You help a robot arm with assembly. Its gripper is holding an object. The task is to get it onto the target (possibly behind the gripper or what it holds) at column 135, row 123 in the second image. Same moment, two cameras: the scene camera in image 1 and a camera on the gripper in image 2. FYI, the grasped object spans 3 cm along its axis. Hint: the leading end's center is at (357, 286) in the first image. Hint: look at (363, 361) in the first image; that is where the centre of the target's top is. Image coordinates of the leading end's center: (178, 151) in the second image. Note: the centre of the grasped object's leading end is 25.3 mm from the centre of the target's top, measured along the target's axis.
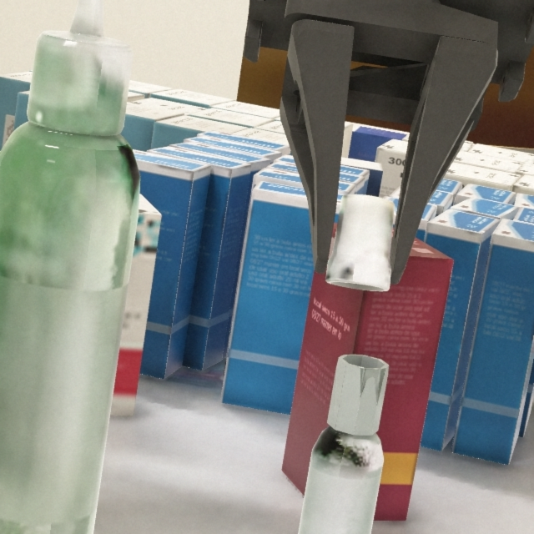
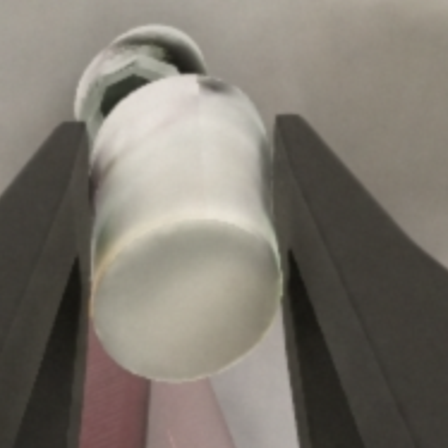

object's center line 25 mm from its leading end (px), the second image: (185, 273)

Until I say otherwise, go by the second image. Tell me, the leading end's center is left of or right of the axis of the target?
right

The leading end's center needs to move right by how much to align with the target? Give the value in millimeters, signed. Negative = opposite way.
-6.5
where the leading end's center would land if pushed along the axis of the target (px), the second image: (178, 123)

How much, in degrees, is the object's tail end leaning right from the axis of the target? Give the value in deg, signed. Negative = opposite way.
1.5

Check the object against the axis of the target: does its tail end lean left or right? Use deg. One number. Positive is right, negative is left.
1.5
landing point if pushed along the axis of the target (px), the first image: (344, 358)
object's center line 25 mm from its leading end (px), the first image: (366, 212)
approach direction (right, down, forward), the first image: [-0.15, 0.96, 0.22]
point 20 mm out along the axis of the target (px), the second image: (128, 145)

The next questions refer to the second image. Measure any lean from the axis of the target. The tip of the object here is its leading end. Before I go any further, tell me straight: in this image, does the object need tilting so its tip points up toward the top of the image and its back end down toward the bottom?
No

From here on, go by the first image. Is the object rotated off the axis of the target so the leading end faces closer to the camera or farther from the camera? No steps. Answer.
closer

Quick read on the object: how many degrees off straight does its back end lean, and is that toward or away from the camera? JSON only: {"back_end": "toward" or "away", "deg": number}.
{"back_end": "away", "deg": 18.3}
